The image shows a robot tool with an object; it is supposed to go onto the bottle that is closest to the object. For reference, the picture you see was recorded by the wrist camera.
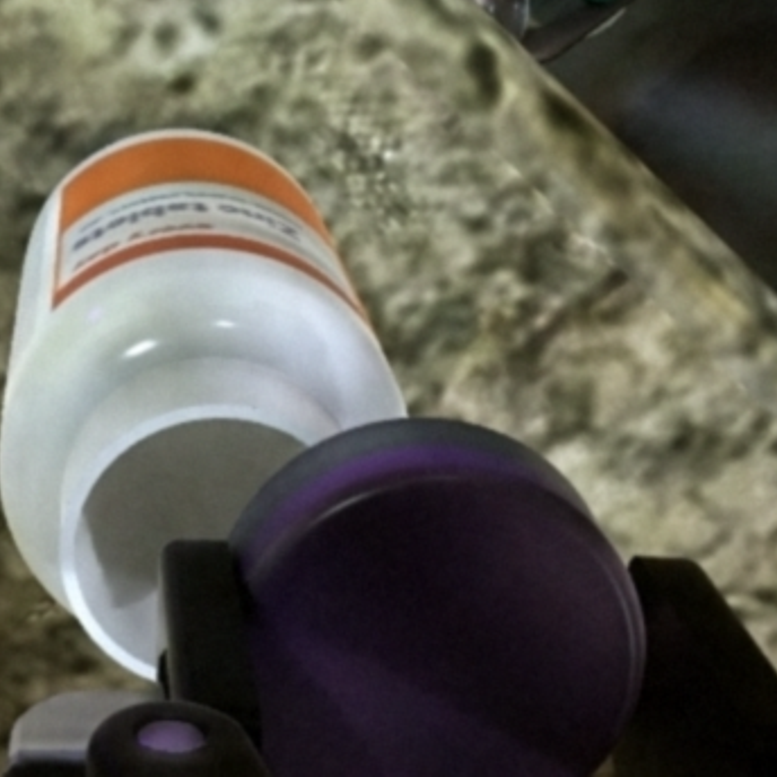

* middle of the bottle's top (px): [217, 551]
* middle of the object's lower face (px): [410, 600]
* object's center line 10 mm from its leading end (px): [428, 650]
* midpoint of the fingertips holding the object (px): [415, 635]
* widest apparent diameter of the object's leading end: 398 px
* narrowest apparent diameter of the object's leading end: 356 px
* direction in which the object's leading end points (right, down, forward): [0.00, -0.26, 0.97]
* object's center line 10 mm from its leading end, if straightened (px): [428, 651]
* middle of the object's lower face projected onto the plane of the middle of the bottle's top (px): [388, 539]

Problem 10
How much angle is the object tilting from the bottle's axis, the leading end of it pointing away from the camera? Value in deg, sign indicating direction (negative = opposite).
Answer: 1

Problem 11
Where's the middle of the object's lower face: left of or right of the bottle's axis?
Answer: right
